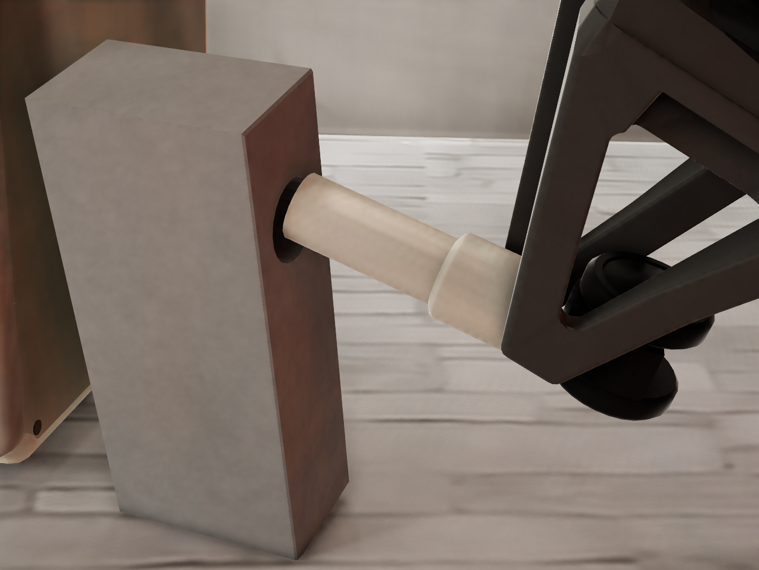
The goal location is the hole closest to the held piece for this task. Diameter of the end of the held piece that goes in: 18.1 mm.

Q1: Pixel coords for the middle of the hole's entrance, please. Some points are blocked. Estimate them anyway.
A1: (293, 220)

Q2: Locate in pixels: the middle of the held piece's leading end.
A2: (298, 204)

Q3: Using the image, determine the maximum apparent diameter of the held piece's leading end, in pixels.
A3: 71 px

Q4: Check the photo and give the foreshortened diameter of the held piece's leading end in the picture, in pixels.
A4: 17 px

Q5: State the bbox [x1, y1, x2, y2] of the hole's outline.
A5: [272, 177, 312, 263]

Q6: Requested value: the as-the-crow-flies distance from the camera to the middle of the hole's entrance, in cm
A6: 29.2 cm

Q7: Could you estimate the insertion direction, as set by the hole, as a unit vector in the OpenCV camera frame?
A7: [-0.92, -0.19, 0.35]

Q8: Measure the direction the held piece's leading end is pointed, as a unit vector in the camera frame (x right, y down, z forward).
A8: [-0.89, -0.42, 0.16]

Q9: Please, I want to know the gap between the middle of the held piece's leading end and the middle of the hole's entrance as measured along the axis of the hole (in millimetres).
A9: 4 mm

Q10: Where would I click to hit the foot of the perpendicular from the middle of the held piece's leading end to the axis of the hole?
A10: (307, 222)

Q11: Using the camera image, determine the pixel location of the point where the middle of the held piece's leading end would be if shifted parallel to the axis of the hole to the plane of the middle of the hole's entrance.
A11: (284, 201)

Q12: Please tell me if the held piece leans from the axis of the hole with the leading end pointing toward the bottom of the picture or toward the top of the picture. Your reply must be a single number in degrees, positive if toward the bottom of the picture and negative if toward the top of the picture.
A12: -14

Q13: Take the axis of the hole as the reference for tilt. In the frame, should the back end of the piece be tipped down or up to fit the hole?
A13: up

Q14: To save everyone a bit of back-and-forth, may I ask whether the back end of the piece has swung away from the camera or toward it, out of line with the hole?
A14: Away

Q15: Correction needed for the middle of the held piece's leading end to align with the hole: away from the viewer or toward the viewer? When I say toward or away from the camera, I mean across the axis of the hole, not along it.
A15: Away

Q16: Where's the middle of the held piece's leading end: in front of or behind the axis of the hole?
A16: In front

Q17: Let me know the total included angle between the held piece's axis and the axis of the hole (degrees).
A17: 17°
